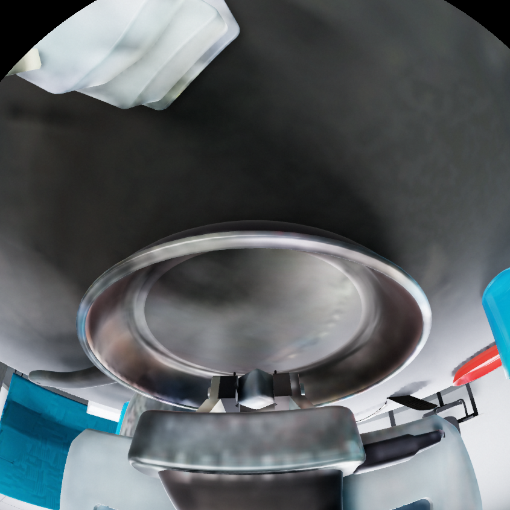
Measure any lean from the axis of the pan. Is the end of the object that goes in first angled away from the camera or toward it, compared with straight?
away
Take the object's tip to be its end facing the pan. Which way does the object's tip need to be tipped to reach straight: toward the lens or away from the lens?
Toward the lens, by 8.9°.
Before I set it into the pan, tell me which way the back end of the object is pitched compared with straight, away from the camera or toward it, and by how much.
Toward the camera by 8.9°
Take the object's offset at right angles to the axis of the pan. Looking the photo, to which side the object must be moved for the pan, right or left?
Left
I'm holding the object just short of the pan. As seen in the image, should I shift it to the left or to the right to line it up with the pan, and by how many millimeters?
To the left, 1 mm
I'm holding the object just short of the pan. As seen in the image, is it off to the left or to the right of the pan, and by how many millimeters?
To the right, 1 mm
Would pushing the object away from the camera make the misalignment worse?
No
